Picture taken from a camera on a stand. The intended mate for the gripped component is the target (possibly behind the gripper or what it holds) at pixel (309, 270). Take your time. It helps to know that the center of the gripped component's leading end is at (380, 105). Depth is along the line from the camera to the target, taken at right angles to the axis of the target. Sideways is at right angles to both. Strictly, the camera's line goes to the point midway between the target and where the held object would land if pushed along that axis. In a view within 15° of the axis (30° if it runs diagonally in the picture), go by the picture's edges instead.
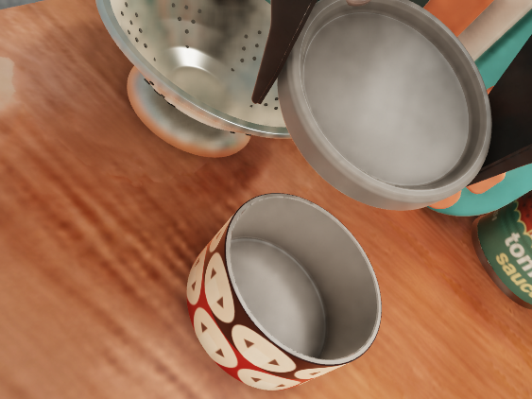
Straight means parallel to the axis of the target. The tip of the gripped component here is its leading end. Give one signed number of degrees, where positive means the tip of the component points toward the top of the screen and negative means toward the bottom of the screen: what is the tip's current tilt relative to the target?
5
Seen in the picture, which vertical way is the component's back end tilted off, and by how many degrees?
Down, 5°
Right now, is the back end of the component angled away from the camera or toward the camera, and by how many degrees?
Toward the camera, 21 degrees
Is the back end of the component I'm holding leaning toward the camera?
Yes.
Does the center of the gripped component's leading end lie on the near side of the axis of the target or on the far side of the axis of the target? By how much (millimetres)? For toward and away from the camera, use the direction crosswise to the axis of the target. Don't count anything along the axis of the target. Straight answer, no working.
Far side, 23.5 mm
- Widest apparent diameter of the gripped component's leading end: 223 px
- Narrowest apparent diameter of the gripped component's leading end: 170 px
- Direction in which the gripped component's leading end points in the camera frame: [-0.31, 0.25, 0.92]
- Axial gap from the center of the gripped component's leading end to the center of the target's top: 45.5 mm
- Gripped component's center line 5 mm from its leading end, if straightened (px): (391, 93)
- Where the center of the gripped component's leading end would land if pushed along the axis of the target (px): (296, 190)
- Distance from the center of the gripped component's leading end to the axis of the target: 33.7 mm
